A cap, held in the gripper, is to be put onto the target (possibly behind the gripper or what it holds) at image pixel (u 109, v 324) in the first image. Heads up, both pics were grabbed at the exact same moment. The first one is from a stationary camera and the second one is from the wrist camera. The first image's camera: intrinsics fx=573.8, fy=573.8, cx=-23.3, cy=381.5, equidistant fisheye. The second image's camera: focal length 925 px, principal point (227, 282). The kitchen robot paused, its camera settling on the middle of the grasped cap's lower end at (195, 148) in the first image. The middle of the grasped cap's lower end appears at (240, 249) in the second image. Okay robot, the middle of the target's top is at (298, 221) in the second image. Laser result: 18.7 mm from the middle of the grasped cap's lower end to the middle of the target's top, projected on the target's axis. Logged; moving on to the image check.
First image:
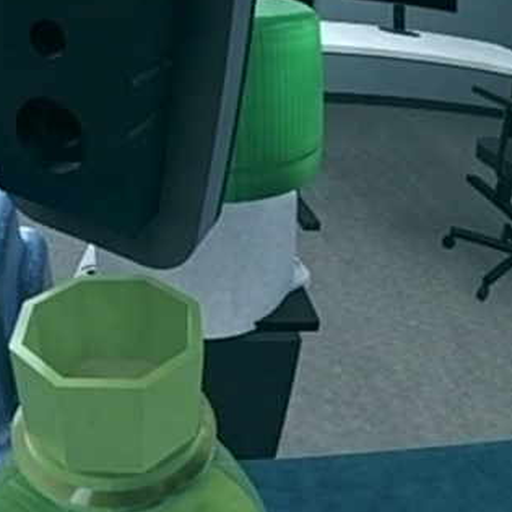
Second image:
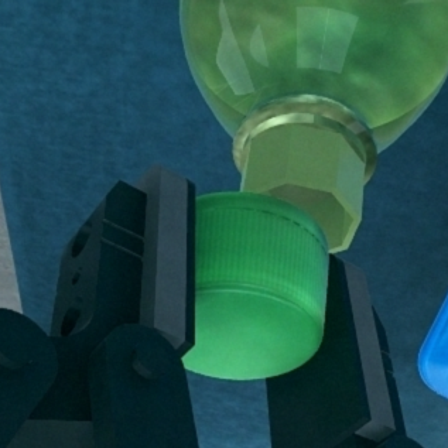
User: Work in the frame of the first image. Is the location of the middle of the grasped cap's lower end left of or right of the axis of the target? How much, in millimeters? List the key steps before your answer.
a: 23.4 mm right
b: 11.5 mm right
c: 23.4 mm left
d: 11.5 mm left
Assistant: Leading end at (195, 148), target at (109, 324)
Gap along the axis ≈ 18.7 mm
Pushed straight on, it lands at (196, 277)
Its miss has a component of 87.2 px right
Scale that way ≈ 7.55 px/mm
Offset = 87.2 / 7.55 = 11.5 mm
=> b
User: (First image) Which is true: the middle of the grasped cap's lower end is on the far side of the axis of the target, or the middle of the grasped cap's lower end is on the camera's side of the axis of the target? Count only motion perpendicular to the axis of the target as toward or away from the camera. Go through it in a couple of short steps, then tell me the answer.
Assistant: The first image: leading end at (195, 148), target at (109, 324)
The second image: leading end at (240, 249), target at (298, 221)
Let g be the gap along the axis, d the offset away from the first image's camera, and s the offset to the right in the first image
s ≈ 11.5 mm
In the first image it looks 21.0 mm out along the axis: 0.81 g + 0.58 d - 0.06 s = 21.0
In the second image it looks -9.5 mm across the axis (right is positive): -0.99 d + 0.15 s = -9.5
Solving: g = 18.7 mm, d = 11.3 mm
=> far side
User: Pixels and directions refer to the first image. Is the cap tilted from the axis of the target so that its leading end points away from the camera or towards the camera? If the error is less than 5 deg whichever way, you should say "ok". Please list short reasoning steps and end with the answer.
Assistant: Leading end at (195, 148)
10 mm back along its center line: (192, 70)
If it were straight, that would be at (191, 68)
The difference has a component of 1.1 px towards the camera
At about 1.81 px/mm, that's 1.1 / 1.81 = 0.6 mm
Its back end leans asin(0.6 / 10) = 3° that way, so its leading end points away from the camera
=> ok
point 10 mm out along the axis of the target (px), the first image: (104, 254)
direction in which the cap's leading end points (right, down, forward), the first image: [0.20, 0.70, 0.68]
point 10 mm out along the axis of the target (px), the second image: (293, 261)
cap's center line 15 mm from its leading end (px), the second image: (234, 320)
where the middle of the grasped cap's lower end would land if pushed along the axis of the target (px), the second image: (252, 170)
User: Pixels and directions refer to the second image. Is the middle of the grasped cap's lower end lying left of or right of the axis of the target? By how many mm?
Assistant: left, 9.9 mm
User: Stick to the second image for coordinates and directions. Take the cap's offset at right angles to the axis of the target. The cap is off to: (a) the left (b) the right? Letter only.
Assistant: a
